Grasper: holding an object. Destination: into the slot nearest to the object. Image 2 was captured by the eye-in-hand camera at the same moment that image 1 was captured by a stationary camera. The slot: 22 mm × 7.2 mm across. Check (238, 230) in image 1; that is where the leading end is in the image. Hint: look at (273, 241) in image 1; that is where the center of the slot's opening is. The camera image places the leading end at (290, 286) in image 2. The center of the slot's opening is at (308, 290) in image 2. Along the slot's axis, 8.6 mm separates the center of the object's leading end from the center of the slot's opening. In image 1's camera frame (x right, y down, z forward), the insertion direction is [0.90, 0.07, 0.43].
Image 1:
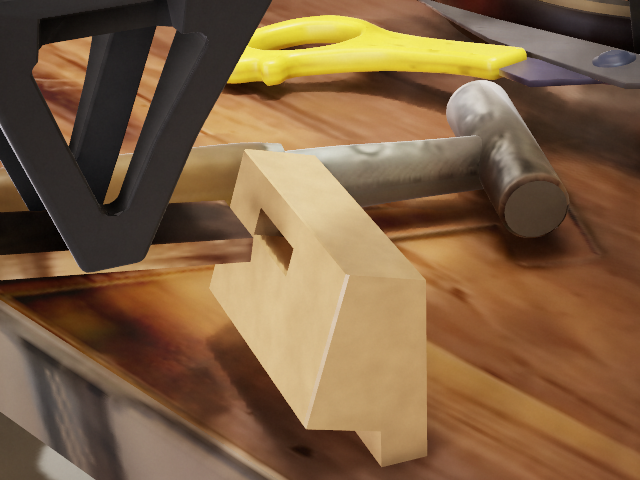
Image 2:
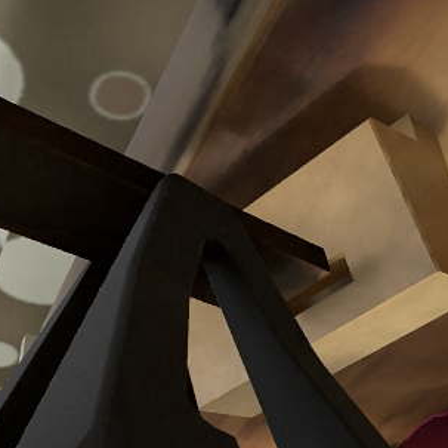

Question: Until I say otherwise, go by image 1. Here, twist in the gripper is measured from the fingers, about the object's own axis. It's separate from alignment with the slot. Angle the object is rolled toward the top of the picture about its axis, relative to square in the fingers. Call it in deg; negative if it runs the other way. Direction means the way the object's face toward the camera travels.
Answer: 1

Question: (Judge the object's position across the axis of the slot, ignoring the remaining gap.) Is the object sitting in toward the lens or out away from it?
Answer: out

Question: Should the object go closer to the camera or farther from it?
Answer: Closer

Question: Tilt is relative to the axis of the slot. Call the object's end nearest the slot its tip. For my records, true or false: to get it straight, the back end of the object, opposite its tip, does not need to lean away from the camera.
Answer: True

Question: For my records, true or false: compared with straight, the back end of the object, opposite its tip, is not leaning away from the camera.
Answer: False

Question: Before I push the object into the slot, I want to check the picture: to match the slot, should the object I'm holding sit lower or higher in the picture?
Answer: lower

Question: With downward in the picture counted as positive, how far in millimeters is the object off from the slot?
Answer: -1.9 mm
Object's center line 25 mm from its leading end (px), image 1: (135, 236)
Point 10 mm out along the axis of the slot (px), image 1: (233, 238)
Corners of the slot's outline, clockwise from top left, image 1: (260, 207), (293, 248), (286, 276), (253, 234)
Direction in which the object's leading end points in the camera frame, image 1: [0.92, -0.06, 0.40]
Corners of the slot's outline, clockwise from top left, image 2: (266, 299), (342, 251), (354, 281), (275, 328)
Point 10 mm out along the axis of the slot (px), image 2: (278, 282)
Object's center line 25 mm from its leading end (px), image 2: (201, 249)
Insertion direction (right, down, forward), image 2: [0.75, 0.26, 0.61]
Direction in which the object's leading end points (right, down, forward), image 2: [0.78, 0.35, 0.52]
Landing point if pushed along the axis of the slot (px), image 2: (315, 293)
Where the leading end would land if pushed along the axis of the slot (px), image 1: (272, 233)
